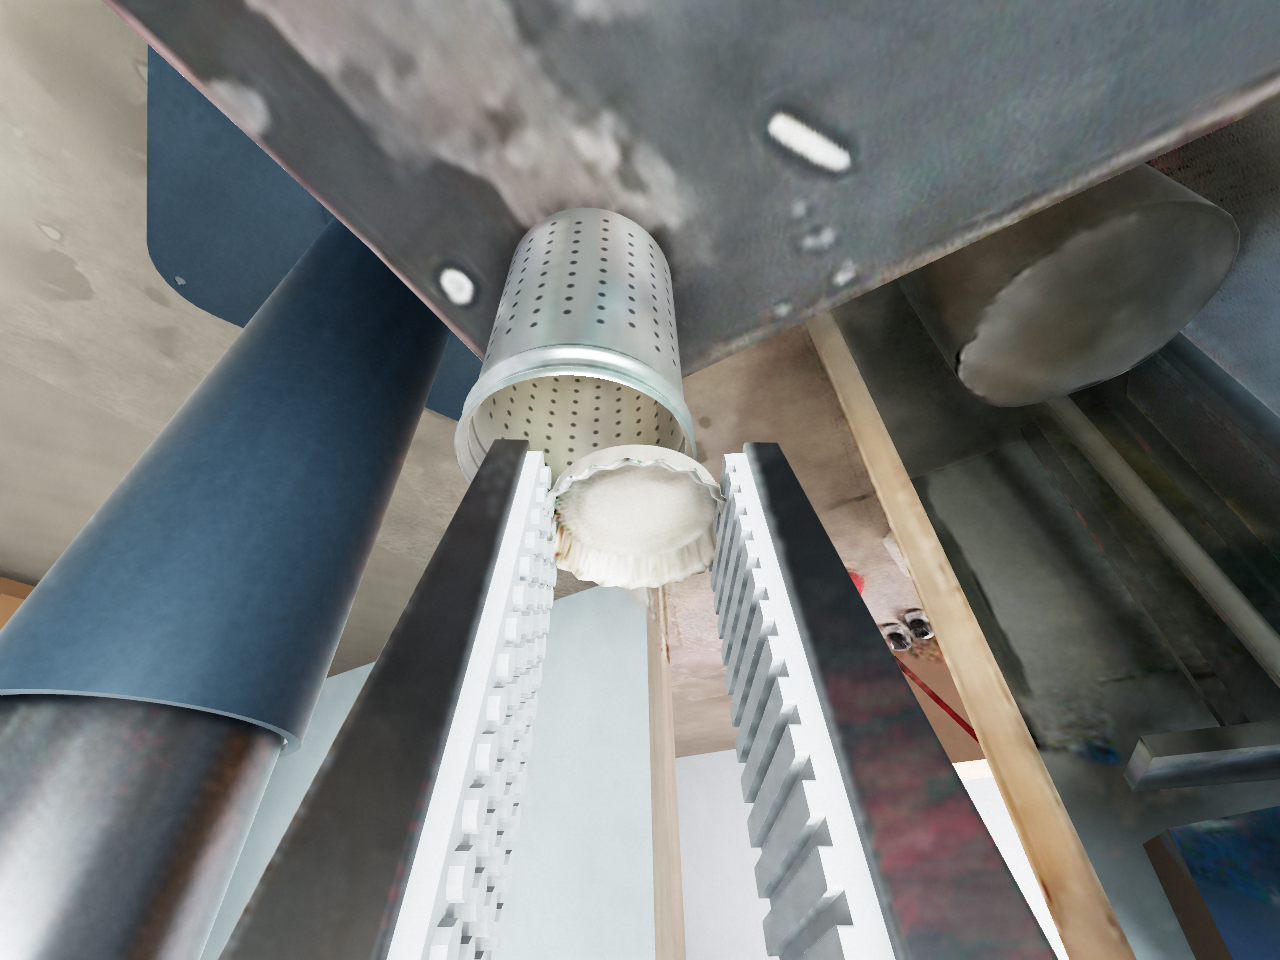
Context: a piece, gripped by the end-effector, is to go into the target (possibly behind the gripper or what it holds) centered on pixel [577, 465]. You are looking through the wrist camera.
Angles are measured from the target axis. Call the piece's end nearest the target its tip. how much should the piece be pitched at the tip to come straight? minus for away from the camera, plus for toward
+4°
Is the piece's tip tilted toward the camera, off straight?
No.
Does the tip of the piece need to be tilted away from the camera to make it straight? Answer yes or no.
no
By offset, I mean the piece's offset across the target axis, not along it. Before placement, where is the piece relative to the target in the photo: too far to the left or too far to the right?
It's too far to the right.
